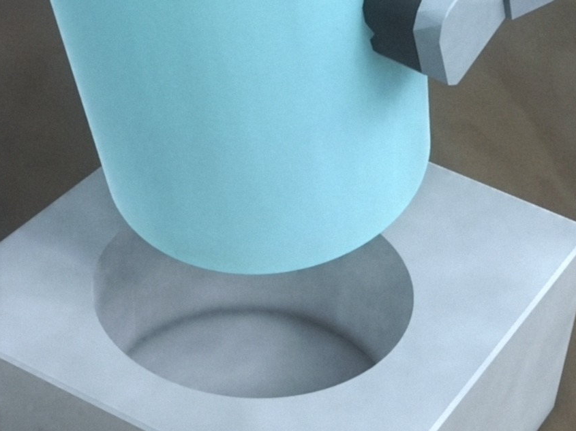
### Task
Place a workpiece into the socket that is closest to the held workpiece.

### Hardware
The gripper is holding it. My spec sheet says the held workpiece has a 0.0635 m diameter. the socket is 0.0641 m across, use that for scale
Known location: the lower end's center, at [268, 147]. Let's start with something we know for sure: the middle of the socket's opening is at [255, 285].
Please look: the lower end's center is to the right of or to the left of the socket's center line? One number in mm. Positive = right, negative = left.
1.4

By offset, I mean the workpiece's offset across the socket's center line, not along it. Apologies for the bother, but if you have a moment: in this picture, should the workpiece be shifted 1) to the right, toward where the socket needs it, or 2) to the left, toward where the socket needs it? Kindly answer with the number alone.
2

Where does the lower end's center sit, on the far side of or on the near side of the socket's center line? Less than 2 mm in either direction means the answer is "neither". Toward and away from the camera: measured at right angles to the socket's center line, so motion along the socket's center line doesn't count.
far side

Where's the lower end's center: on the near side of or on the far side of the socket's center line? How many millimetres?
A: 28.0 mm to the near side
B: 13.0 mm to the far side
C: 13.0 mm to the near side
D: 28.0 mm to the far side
B

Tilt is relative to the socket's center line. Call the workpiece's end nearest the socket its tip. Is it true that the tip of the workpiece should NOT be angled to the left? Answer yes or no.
no

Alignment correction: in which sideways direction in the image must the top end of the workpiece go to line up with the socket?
Right

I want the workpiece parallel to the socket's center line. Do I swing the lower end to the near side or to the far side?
near side

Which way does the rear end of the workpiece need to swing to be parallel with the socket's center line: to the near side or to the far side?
far side
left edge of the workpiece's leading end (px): [107, 154]
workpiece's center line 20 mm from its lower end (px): [255, 73]
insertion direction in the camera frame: [-0.11, 0.74, 0.66]
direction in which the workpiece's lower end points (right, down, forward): [0.03, 0.58, 0.81]
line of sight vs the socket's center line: 49.5°
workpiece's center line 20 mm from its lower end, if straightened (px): [272, 59]
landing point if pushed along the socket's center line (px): [263, 245]
